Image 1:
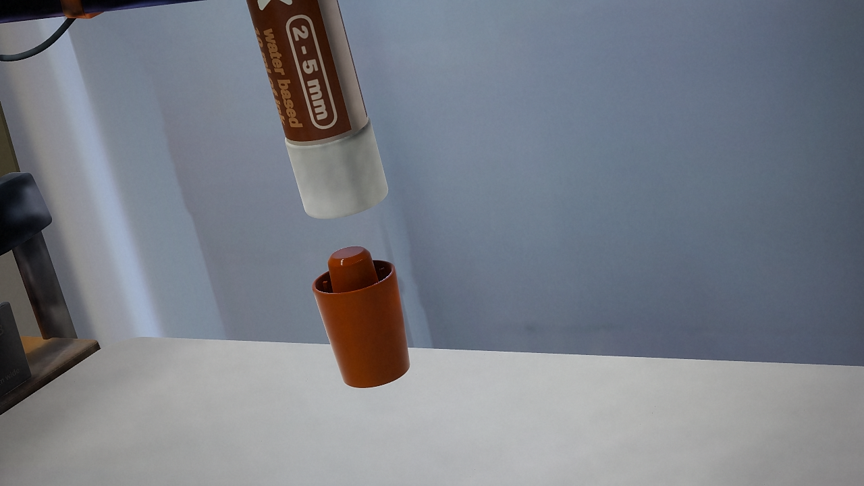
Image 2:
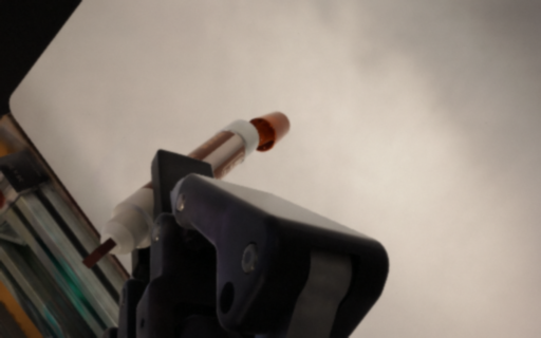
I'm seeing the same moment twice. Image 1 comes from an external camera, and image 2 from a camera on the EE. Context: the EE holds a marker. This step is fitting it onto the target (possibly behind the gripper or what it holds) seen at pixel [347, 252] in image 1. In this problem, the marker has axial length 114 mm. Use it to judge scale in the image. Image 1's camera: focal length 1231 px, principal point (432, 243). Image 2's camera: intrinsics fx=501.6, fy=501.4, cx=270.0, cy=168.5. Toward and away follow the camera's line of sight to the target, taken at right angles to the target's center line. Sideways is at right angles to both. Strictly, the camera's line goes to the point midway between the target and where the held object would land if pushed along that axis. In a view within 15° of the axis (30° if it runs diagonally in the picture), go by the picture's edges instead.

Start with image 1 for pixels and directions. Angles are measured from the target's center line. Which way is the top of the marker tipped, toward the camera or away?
toward

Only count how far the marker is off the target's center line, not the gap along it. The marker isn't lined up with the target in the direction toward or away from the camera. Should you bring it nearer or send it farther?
Nearer

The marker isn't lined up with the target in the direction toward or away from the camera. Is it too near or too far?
Too far

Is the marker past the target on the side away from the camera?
Yes

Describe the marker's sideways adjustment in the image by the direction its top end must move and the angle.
Right, 1.6°

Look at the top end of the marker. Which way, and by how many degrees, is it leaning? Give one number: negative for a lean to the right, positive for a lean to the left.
+1.6°

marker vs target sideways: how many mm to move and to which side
2.4 mm, left

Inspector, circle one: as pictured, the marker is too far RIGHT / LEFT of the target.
Right
